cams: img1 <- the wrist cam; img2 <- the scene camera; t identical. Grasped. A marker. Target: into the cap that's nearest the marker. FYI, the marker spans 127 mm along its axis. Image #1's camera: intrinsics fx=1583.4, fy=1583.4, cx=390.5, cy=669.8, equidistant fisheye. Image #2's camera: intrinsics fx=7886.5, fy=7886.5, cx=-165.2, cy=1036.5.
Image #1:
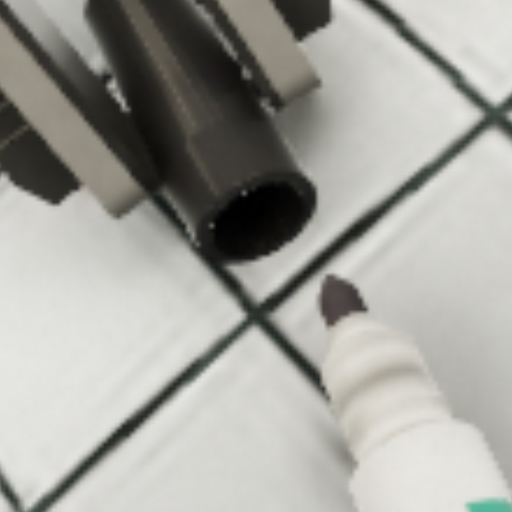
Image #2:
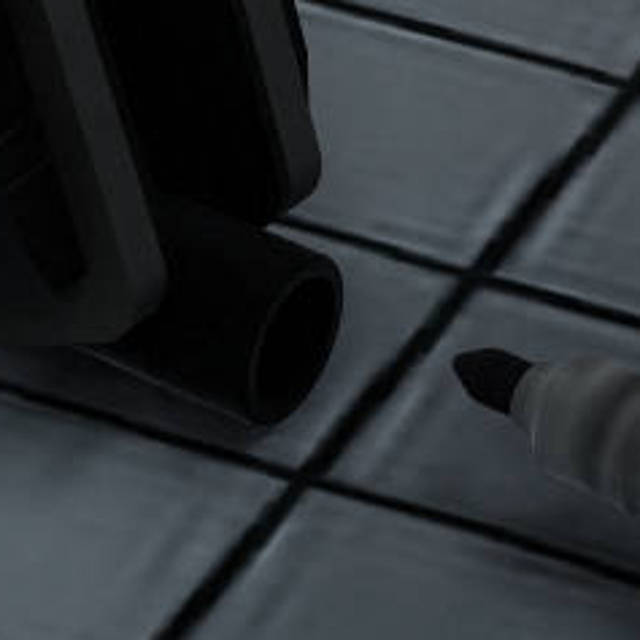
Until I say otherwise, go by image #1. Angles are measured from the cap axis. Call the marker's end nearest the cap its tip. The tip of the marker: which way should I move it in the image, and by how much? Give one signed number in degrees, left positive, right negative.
4°
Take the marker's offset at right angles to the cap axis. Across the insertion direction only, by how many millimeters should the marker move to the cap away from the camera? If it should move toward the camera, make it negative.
+2.2 mm
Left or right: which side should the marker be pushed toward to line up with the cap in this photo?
left
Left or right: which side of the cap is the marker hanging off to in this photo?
right
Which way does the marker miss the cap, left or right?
right
